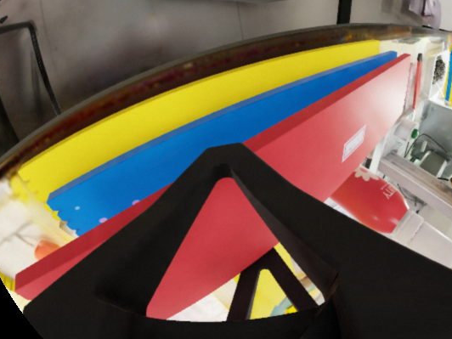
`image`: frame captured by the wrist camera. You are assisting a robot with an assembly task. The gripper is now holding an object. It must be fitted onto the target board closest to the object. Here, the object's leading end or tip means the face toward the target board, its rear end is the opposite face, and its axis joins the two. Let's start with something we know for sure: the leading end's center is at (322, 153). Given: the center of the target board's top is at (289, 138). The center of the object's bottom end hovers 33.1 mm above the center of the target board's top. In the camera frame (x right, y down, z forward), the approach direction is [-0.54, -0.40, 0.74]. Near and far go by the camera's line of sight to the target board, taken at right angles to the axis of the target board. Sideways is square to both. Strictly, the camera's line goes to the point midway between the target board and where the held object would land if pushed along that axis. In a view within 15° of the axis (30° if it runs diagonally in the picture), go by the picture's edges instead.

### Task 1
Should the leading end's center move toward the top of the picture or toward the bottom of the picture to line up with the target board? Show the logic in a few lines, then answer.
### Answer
Leading end at (322, 153), target board at (289, 138)
Gap along the axis ≈ 33.1 mm
Pushed straight on, it lands at (289, 132)
Its miss has a component of 4.8 px toward the top of the picture
Scale that way ≈ 1.38 px/mm
Offset = 4.8 / 1.38 = 3.5 mm
Answer: Down
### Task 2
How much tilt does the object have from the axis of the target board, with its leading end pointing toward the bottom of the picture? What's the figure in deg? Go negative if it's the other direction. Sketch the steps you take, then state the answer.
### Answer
Leading end at (322, 153)
10 mm back along its center line: (335, 160)
If it were straight, that would be at (334, 161)
The difference has a component of 1.6 px toward the top of the picture
At about 1.7 px/mm, that's 1.6 / 1.7 = 0.9 mm
Its rear end leans asin(0.9 / 10) = 5° that way, so its leading end points toward the bottom of the picture
Answer: 5
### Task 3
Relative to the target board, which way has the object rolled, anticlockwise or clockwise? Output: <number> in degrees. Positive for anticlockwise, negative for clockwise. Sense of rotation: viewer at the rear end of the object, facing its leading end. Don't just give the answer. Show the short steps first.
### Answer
Across its leading end, its midline runs from (319, 192) to (324, 97)
Matched to the target board, that would run from (320, 192) to (323, 97)
So it's rolled about 1° clockwise
Answer: -1
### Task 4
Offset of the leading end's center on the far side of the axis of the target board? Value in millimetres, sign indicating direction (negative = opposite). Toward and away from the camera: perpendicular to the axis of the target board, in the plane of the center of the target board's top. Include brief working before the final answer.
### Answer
Leading end at (322, 153), target board at (289, 138)
Gap along the axis ≈ 33.1 mm
Pushed straight on, it lands at (289, 132)
Its miss has a component of 3.1 px nearer to the camera
Scale that way ≈ 0.94 px/mm
Offset = 3.1 / 0.94 = 3.3 mm
Answer: -3.3
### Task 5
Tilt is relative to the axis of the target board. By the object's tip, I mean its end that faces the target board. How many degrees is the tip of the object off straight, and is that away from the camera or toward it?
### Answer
6°, toward the camera
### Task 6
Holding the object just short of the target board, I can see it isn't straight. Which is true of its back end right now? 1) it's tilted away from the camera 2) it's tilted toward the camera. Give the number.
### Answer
1
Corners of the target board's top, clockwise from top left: (44, 202), (397, 51), (391, 108), (114, 265)
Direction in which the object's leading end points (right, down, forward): [-0.65, -0.36, 0.67]
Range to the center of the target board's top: 15.3 cm
